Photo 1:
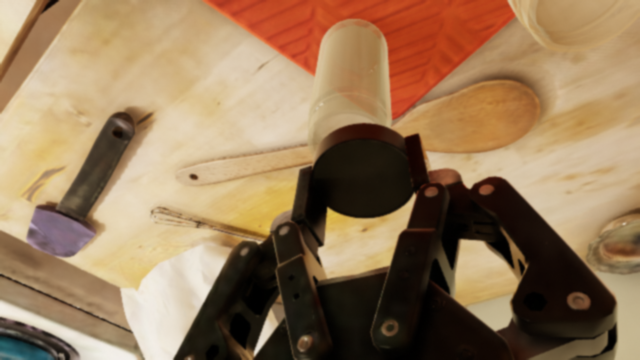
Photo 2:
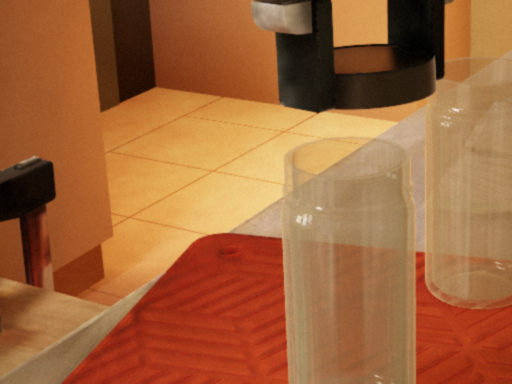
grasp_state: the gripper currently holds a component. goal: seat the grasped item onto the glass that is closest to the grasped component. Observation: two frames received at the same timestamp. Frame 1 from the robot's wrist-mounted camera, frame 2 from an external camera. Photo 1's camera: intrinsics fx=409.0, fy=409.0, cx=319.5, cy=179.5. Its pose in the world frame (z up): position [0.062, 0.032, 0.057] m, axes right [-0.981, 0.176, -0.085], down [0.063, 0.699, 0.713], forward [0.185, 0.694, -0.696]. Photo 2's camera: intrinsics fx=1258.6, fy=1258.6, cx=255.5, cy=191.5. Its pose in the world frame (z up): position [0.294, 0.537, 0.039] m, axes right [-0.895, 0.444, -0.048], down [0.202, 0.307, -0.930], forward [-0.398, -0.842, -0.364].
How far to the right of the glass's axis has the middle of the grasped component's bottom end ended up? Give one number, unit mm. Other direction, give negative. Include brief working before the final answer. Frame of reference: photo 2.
Leading end at (363, 92), glass at (346, 156)
Gap along the axis ≈ 21.4 mm
Pushed straight on, it lands at (364, 149)
Its miss has a component of 17.9 px right
Scale that way ≈ 2.83 px/mm
Offset = 17.9 / 2.83 = 6.3 mm
So: 6.3

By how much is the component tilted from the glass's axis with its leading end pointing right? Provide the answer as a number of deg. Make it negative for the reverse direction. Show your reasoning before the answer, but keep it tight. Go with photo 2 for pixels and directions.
Leading end at (363, 92)
10 mm back along its center line: (362, 64)
If it were straight, that would be at (363, 64)
The difference has a component of 0.9 px left
At about 2.89 px/mm, that's 0.9 / 2.89 = 0.3 mm
Its tail end leans asin(0.3 / 10) = 2° that way, so its leading end points right
So: 2

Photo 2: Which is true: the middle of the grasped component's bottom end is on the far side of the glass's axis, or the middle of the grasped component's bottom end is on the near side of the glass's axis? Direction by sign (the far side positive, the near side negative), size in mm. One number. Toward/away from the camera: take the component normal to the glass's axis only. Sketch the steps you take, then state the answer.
Photo 2: leading end at (363, 92), glass at (346, 156)
Photo 1: leading end at (363, 165), glass at (348, 143)
Let g be the gap along the axis, d the offset away from photo 2's camera, and s the offset to the right in photo 2
s ≈ 6.3 mm
In photo 2 it looks 22.5 mm out along the axis: 0.94 g + 0.34 d = 22.5
In photo 1 it looks 10.7 mm out along the axis: 0.65 g - 0.71 d + 0.26 s = 10.7
Solving: g = 21.4 mm, d = 6.9 mm
So: 6.9

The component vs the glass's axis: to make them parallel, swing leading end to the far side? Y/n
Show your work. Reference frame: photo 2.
If it were straight, the component would be seen about 73° from end-on
It's seen about 77° from end-on
Its tail end leans 77 - 73 = 4° to the far side, so its leading end points to the near side
So: yes

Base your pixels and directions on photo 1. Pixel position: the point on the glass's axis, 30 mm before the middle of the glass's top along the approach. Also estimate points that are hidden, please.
(345, 183)

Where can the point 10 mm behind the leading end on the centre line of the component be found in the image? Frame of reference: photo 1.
(363, 179)

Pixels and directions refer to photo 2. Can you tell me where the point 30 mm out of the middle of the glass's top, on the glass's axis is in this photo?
(345, 74)

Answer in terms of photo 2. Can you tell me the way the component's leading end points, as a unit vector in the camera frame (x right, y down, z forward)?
[0.08, 0.95, 0.29]

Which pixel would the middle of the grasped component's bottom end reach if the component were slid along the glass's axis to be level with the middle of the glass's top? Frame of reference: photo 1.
(364, 138)
